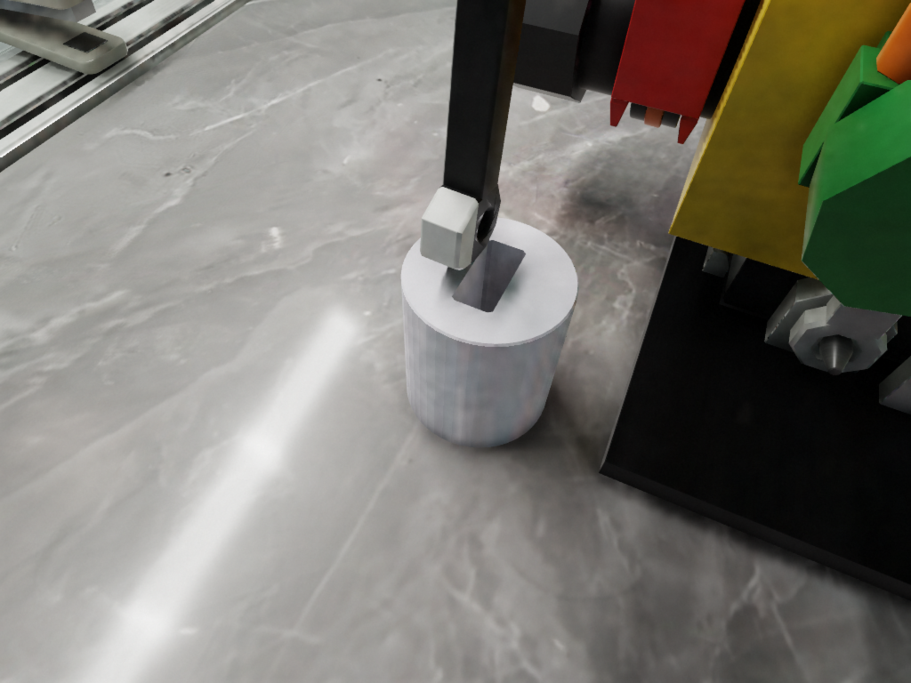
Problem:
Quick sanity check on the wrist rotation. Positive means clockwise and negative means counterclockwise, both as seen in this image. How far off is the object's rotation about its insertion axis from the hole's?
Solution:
3°

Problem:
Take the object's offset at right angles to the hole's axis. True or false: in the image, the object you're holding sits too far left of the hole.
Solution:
True

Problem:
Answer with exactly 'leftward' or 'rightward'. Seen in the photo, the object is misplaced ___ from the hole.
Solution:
leftward

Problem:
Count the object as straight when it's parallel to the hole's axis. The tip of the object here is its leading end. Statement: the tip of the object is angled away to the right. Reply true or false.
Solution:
false

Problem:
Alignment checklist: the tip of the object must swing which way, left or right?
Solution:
right

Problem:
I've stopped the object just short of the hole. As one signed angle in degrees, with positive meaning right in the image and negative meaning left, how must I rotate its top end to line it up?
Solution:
-2°

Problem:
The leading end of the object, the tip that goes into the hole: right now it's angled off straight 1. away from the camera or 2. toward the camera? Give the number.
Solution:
2

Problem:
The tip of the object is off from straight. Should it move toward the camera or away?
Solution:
away

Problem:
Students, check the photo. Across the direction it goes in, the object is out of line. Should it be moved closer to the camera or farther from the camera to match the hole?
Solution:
Closer

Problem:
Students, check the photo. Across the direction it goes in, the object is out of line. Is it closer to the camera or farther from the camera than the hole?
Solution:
Farther
